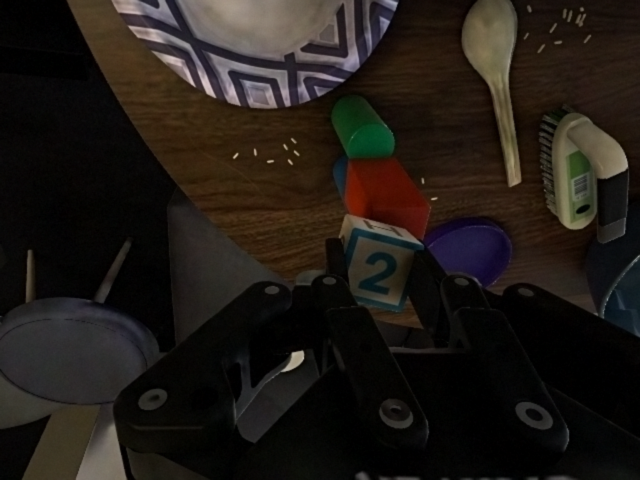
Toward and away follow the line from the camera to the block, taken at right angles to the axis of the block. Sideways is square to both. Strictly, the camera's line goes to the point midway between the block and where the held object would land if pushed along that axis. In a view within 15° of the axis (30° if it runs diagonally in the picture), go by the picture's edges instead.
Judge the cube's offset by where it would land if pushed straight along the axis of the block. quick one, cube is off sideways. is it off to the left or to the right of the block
to the left
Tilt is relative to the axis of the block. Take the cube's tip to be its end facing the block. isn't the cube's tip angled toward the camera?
no
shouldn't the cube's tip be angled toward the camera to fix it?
yes
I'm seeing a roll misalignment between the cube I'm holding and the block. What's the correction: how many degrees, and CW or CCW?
14° CCW
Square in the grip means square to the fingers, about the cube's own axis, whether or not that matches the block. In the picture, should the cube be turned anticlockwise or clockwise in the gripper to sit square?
anticlockwise
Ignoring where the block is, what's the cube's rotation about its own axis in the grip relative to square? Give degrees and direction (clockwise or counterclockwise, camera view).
13° clockwise
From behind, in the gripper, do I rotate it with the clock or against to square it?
against
